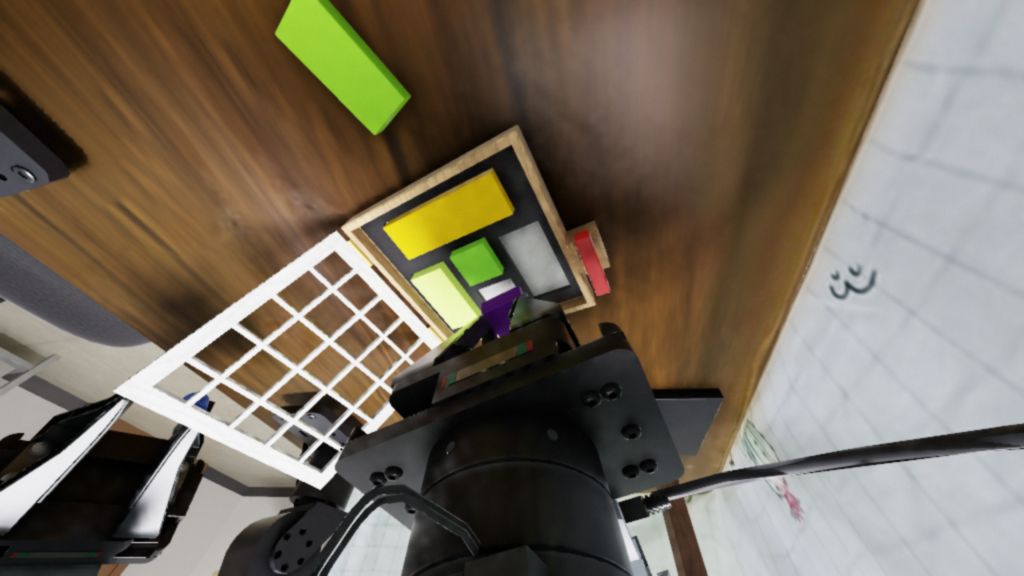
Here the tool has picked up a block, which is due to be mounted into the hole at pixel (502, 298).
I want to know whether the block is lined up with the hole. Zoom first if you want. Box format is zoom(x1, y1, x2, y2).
zoom(460, 200, 600, 340)
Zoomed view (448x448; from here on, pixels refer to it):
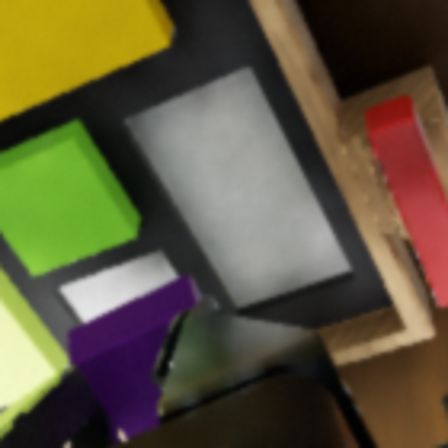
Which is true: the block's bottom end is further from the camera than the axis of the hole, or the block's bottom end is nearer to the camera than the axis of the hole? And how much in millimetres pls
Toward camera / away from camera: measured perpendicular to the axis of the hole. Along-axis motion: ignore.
20 mm nearer
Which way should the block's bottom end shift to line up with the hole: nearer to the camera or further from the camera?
further
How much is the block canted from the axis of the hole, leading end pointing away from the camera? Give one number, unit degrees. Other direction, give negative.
3
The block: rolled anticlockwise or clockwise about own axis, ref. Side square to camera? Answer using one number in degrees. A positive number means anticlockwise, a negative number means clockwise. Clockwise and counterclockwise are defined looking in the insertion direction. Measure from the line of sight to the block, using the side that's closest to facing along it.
21
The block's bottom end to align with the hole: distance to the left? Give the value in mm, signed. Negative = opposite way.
6
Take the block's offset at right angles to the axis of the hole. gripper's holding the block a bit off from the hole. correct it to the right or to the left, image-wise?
to the left
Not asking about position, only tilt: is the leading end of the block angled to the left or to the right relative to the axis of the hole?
left
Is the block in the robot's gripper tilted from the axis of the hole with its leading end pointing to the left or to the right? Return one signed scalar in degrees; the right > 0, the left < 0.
-11
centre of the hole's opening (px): (135, 315)
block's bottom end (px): (158, 346)
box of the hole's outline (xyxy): [50, 249, 218, 374]
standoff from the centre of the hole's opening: 31 mm
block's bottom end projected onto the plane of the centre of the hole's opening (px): (170, 253)
